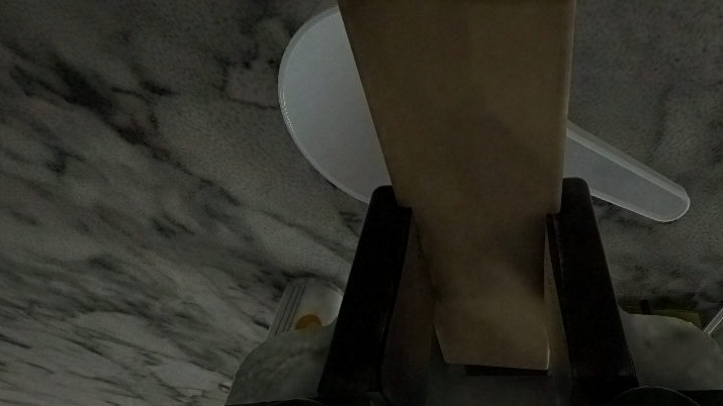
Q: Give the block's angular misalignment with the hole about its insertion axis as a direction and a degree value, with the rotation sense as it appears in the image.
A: clockwise 5.1 deg
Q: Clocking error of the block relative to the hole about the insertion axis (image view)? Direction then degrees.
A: CW 5.1 deg
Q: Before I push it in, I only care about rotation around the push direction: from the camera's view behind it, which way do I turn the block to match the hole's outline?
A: Counterclockwise
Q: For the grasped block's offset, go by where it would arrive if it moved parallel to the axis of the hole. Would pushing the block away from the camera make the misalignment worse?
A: No
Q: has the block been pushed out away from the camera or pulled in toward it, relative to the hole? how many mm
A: pulled in toward the camera, 2 mm
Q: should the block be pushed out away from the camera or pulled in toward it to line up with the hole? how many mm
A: pushed out away from the camera, 2 mm
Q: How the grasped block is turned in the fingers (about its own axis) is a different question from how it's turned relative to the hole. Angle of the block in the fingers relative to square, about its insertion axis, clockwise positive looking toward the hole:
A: +7.7°
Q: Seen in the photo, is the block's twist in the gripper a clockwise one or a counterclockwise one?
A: It's a clockwise twist.
